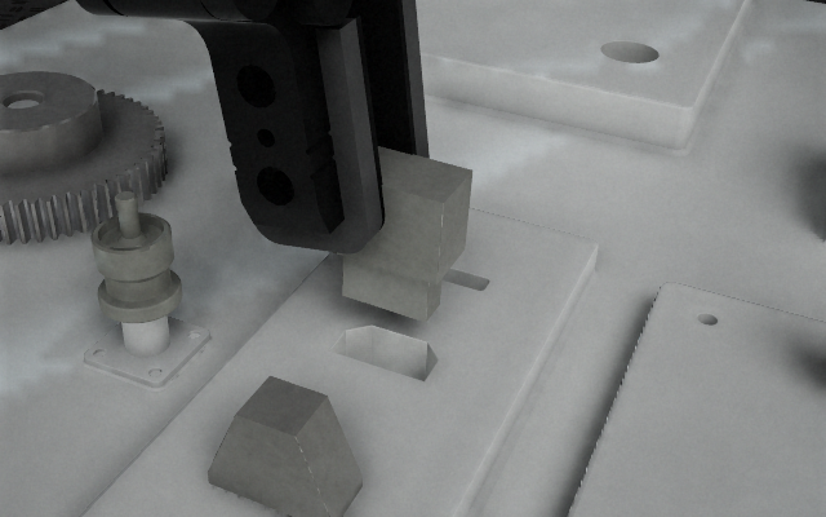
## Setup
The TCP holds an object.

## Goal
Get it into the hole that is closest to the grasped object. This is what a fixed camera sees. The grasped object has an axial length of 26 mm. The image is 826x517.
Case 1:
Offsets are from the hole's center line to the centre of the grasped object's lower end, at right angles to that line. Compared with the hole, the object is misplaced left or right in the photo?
Right
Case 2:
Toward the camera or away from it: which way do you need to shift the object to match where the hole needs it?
Toward
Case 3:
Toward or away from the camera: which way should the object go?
Toward the camera
